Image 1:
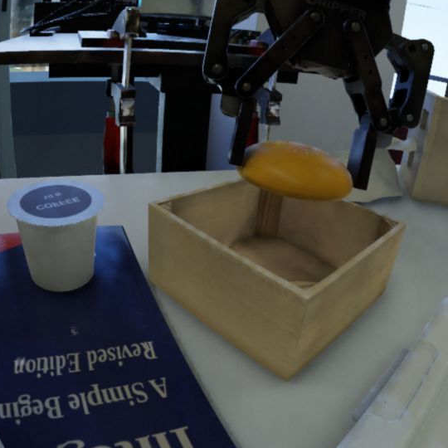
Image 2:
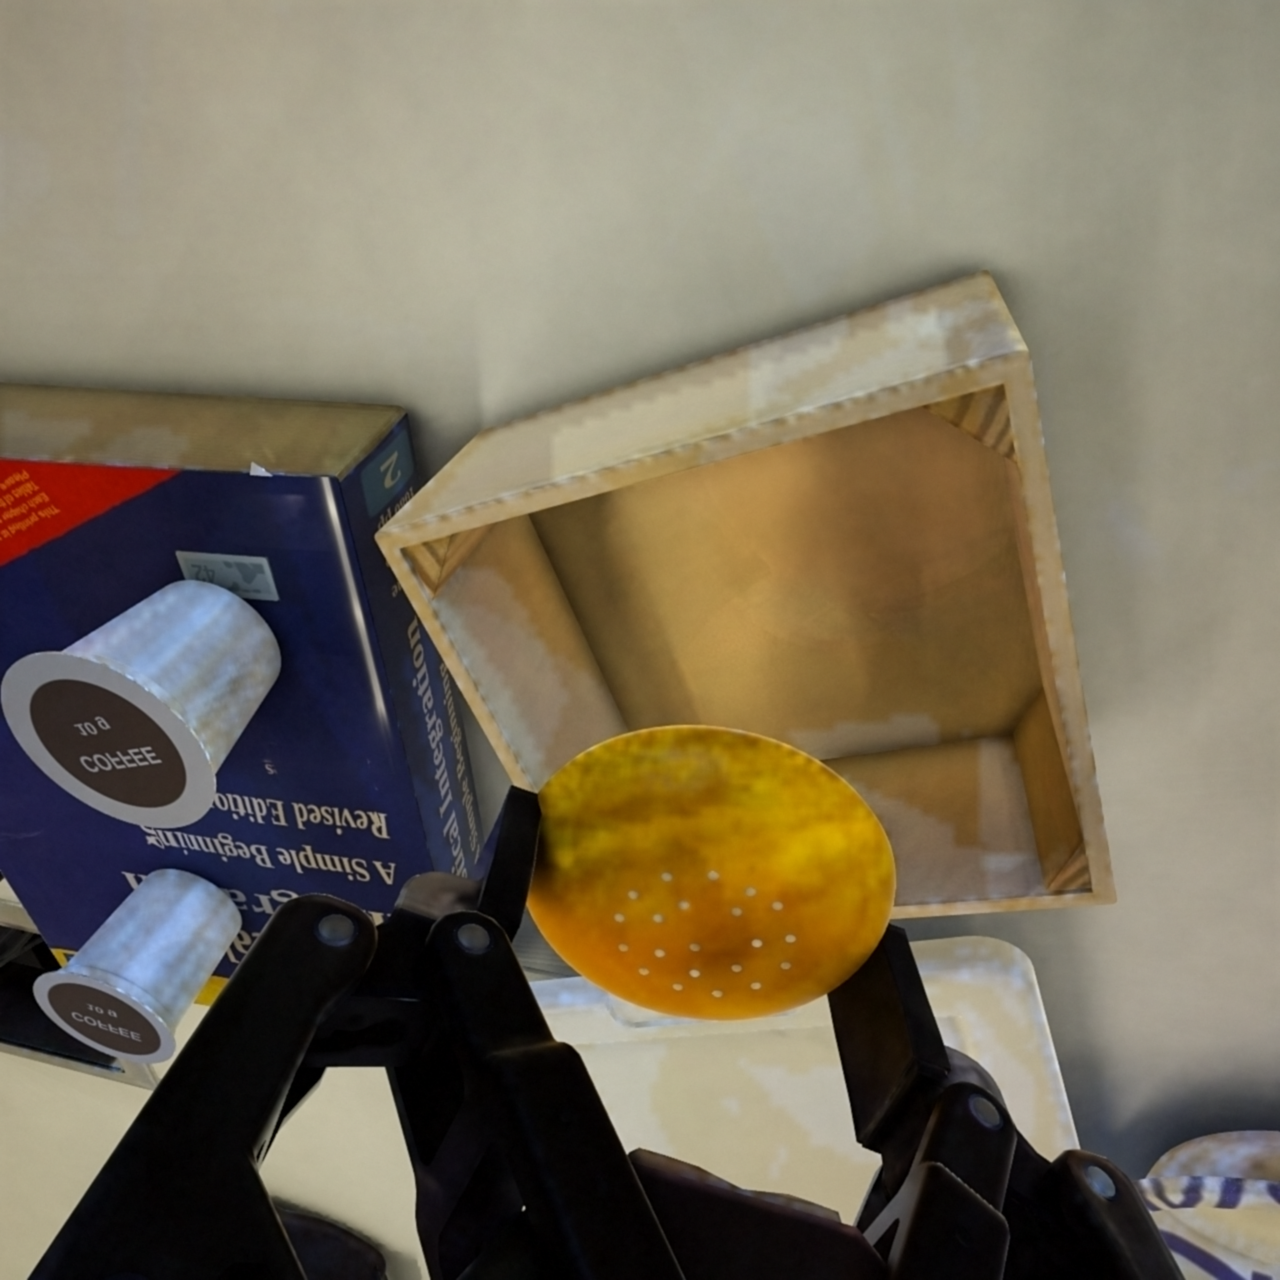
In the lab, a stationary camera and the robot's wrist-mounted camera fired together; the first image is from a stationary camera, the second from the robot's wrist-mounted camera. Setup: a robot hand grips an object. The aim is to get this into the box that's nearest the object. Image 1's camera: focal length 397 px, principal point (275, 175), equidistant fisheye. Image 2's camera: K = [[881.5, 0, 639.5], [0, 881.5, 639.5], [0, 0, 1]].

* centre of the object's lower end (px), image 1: (292, 180)
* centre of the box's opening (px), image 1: (284, 215)
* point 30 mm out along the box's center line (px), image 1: (291, 174)
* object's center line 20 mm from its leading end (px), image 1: (299, 149)
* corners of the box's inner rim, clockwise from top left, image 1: (156, 204), (272, 172), (399, 223), (307, 293)
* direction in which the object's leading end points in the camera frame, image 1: [-0.20, 0.94, 0.28]
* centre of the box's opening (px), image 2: (756, 724)
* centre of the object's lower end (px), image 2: (703, 861)
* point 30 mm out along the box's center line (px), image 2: (738, 820)
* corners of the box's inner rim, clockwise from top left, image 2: (399, 547), (1005, 378), (1094, 893), (609, 928)
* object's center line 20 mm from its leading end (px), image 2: (695, 943)
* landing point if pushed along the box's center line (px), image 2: (725, 761)
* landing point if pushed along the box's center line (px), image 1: (285, 224)
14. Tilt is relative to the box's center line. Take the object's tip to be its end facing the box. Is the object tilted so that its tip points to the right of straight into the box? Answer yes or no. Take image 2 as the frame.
no
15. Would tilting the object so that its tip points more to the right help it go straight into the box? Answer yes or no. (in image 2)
yes
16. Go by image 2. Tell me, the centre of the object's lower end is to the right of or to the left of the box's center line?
left
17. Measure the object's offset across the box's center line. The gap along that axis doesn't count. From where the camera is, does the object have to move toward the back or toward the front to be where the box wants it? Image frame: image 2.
front
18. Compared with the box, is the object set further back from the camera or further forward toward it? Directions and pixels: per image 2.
Further back
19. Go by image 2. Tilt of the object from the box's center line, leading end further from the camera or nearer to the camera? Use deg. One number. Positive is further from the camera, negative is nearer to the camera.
1
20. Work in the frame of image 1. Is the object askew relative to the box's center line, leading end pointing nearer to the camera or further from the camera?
nearer
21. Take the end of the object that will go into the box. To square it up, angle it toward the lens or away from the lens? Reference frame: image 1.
Away from the lens
